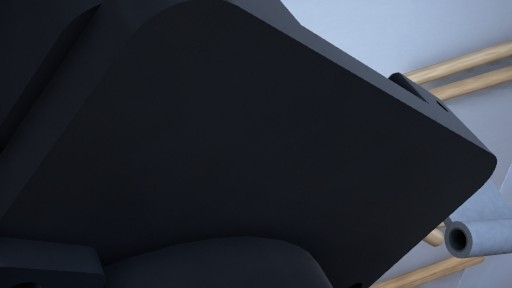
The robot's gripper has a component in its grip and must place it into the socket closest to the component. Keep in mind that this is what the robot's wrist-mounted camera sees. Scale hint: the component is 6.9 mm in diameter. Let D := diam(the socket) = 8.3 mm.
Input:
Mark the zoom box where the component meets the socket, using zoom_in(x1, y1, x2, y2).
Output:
zoom_in(410, 180, 510, 280)
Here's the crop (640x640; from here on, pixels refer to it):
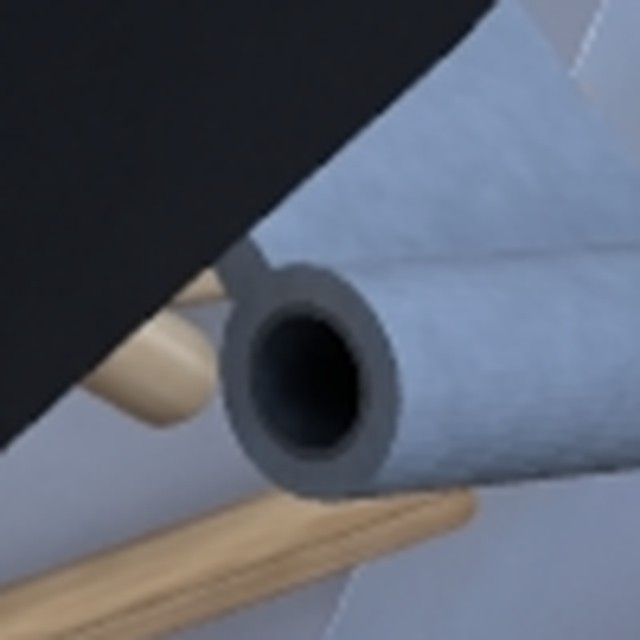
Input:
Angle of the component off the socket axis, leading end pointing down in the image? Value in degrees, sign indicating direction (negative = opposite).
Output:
22
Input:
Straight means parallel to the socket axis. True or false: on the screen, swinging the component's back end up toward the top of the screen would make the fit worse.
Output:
True
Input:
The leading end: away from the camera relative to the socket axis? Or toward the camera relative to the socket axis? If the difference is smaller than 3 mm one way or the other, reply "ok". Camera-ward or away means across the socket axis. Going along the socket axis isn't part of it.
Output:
away
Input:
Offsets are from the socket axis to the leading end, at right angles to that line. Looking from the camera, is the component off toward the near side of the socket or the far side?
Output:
Far side
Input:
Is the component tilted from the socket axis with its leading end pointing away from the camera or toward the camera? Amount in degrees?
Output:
away, 13°
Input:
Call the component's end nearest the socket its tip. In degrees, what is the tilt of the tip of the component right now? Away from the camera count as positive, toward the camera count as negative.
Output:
+13°
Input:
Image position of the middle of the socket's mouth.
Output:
(307, 382)
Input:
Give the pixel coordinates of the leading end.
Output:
(177, 380)
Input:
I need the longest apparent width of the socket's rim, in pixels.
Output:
137 px
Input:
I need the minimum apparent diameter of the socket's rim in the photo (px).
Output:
101 px
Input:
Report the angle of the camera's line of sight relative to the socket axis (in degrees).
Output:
44°
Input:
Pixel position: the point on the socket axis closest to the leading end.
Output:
(258, 386)
